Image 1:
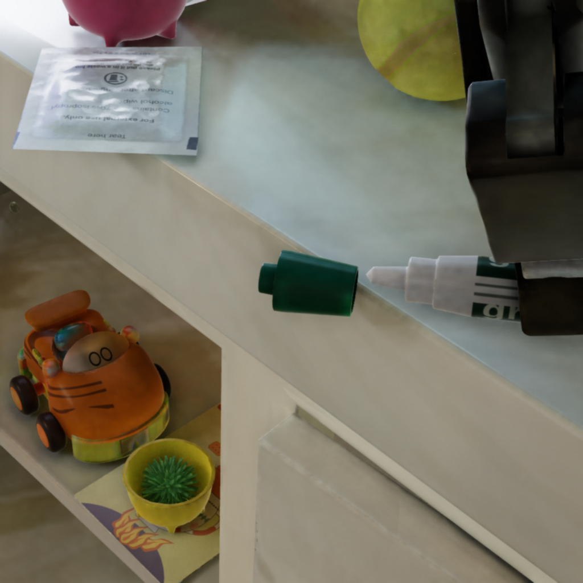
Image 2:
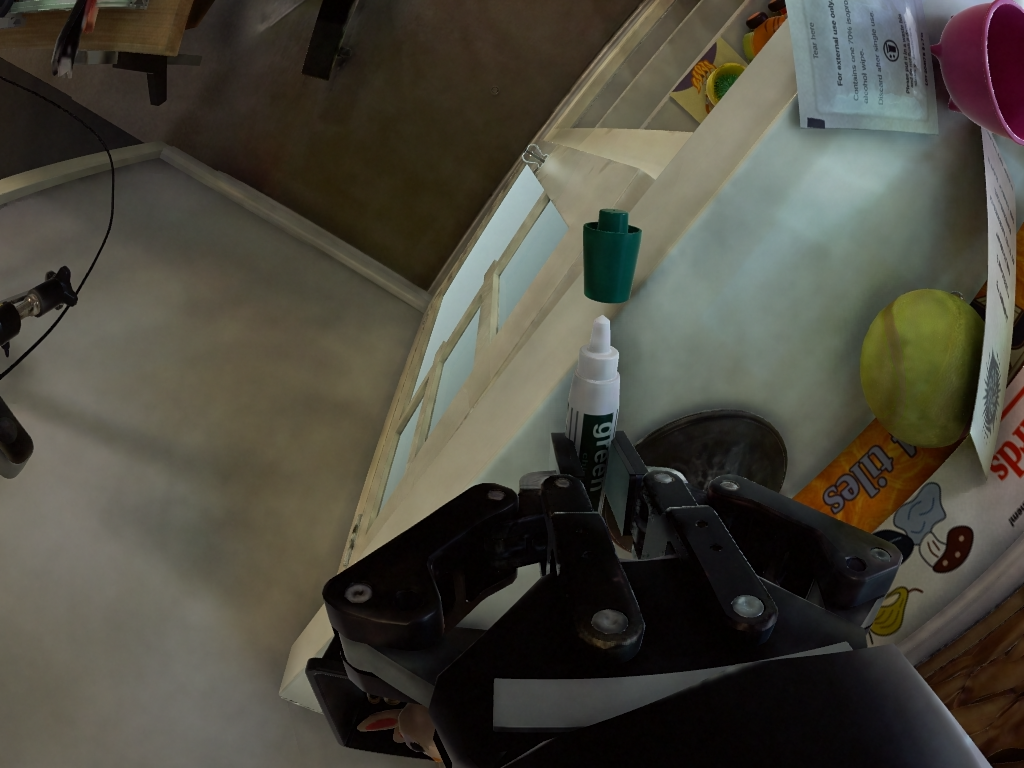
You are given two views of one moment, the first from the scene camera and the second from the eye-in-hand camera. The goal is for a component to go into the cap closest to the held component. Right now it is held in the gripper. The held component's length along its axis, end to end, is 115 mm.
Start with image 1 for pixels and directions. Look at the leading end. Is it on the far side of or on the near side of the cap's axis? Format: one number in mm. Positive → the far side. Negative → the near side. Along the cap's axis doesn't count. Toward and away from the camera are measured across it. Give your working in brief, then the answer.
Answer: Image 1: leading end at (365, 274), cap at (354, 291)
Image 2: leading end at (602, 314), cap at (606, 295)
Let g be the gap along the axis, d the offset away from image 1's camera, and s the offset downward in image 1
s ≈ -5.5 mm
In image 1 it looks 2.4 mm out along the axis: 1.0 g + 0.06 d = 2.4
In image 2 it looks -0.6 mm across the axis (right is positive): 0.6 d - 0.8 s = -0.6
Solving: g = 2.9 mm, d = -8.3 mm
Final answer: -8.3

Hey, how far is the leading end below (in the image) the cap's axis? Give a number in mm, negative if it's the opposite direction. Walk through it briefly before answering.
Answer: Leading end at (365, 274), cap at (354, 291)
Gap along the axis ≈ 2.9 mm
Pushed straight in, it lands at (355, 272)
Its miss has a component of 18.8 px toward the top of the picture
Scale that way ≈ 3.44 px/mm
Offset = 18.8 / 3.44 = 5.5 mm
Final answer: -5.5

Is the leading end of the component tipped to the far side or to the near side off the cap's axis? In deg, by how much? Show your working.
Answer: If it were straight, the component would be seen about 87° from end-on
It's seen about 85° from end-on
Its rear end leans 87 - 85 = 2° to the near side, so its leading end points to the far side
Final answer: 2° to the far side

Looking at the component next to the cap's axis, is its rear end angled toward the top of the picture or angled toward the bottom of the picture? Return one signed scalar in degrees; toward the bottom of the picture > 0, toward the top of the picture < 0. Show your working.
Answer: Leading end at (365, 274)
30 mm back along its center line: (470, 286)
If it were straight, that would be at (470, 290)
The difference has a component of 4.1 px toward the top of the picture
At about 3.53 px/mm, that's 4.1 / 3.53 = 1.2 mm
Its rear end leans asin(1.2 / 30) = 2° that way, so its leading end points toward the bottom of the picture
Final answer: -2
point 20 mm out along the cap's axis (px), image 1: (422, 302)
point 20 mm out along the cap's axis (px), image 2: (600, 350)
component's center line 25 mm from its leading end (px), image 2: (595, 386)
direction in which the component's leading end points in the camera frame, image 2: [0.02, -0.89, -0.46]
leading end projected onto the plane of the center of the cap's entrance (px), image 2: (603, 305)

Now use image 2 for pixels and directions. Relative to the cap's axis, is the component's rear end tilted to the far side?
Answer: no

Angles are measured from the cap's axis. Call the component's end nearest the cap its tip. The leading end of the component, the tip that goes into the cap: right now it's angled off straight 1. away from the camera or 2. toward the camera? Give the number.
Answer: 1

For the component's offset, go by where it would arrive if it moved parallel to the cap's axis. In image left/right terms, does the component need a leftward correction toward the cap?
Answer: No

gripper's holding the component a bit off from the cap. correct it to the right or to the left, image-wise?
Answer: to the right
